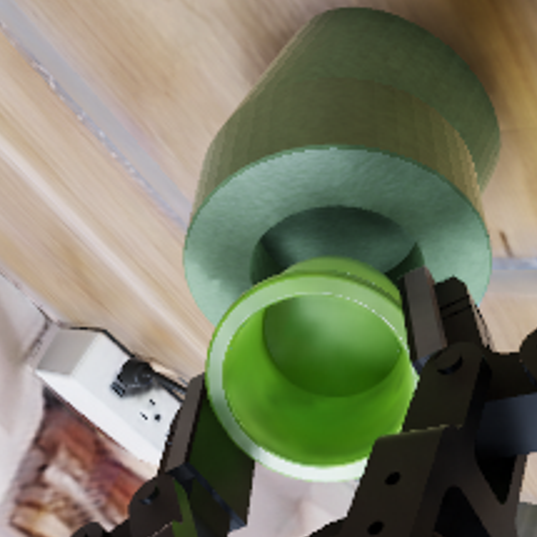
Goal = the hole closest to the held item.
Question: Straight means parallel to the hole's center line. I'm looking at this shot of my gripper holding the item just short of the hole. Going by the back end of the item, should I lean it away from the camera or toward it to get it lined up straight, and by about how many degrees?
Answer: Away from the camera, 26°

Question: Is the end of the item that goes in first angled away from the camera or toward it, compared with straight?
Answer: away

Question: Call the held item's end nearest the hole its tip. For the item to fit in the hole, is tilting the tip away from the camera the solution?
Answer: No

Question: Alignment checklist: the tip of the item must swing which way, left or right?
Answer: left

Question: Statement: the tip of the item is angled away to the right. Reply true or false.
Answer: true

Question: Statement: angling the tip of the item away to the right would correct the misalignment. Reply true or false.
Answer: false

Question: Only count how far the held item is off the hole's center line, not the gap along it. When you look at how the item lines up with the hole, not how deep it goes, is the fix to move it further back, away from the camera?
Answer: No

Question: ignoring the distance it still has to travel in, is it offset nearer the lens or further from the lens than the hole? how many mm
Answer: further from the lens, 7.6 mm

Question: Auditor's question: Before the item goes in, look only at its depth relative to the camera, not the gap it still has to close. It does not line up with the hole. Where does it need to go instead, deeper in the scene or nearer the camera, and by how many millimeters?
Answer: Nearer the camera, 7.6 mm
